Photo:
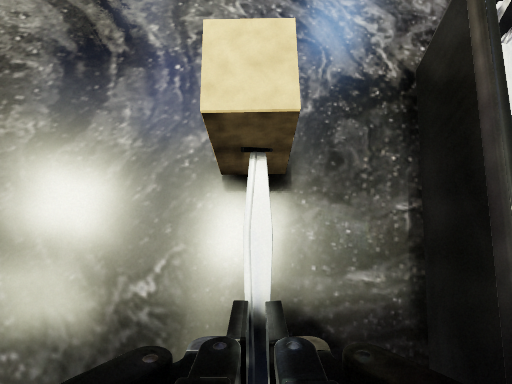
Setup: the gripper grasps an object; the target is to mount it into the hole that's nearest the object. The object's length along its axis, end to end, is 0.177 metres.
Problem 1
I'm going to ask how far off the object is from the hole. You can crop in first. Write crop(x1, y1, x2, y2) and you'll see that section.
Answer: crop(200, 140, 300, 240)
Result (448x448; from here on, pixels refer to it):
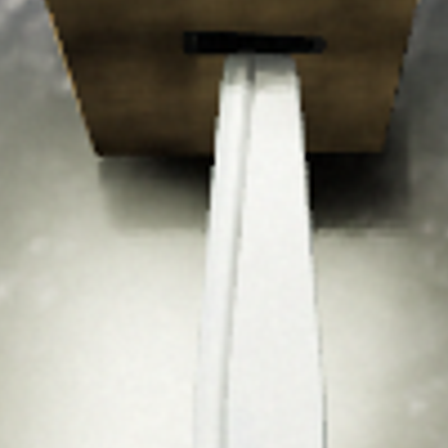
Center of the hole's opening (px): [254, 42]
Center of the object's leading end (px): [260, 53]
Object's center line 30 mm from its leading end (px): [258, 355]
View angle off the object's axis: 75°
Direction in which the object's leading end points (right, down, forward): [0.01, -0.99, 0.13]
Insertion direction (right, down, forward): [-0.02, -0.96, 0.29]

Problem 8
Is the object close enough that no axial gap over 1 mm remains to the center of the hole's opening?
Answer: Yes
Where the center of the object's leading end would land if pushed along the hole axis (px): [260, 46]
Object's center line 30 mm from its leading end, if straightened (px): [266, 349]

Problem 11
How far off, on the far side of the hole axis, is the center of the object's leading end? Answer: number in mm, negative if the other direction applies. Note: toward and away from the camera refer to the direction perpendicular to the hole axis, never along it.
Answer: 0.8

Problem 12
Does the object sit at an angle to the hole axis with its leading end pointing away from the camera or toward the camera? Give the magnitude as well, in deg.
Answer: Toward, 9°

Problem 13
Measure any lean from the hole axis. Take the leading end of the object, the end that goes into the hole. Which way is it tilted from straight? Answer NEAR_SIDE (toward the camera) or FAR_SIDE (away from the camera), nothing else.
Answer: NEAR_SIDE
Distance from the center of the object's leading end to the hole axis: 1.0 mm
